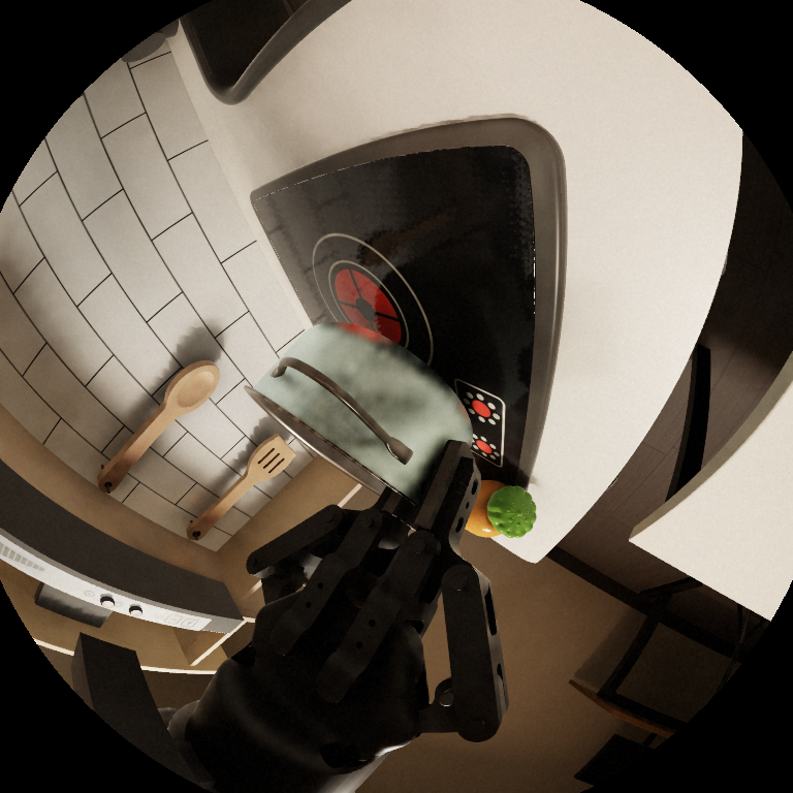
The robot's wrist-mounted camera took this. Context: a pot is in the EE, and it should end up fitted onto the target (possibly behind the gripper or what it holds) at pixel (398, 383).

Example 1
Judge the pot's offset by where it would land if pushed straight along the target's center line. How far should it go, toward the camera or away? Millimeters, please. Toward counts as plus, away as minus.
-23.1 mm
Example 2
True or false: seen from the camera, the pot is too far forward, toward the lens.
True
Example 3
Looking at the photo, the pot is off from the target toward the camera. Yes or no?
Yes
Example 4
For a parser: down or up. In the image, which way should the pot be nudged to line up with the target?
down
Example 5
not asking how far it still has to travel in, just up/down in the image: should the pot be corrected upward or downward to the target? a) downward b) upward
a
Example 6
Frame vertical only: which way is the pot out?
Toward the top
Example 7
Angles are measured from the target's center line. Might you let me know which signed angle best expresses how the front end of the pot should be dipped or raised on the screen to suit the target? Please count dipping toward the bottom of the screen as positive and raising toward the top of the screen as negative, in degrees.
+10°
